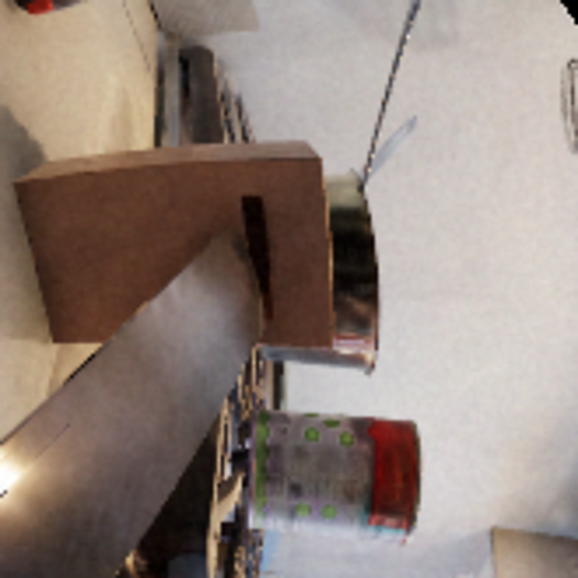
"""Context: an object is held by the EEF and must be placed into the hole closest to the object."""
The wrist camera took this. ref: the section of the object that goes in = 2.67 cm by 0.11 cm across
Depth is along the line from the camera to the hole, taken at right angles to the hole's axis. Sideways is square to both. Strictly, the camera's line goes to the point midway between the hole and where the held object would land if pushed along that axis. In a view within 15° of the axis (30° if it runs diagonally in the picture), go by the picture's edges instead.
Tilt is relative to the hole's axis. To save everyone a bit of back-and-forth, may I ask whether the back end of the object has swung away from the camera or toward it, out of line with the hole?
Away
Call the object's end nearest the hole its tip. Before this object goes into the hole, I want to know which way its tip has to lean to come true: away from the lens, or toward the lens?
Away from the lens
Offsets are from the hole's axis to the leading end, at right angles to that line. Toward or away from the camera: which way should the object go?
Toward the camera
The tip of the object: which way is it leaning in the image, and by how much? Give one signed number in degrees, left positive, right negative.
-11°
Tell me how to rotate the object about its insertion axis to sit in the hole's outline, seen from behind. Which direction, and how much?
Clockwise, 14 degrees
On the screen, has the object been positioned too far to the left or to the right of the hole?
It has been positioned too far to the left.
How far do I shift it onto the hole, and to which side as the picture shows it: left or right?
1.5 mm to the right
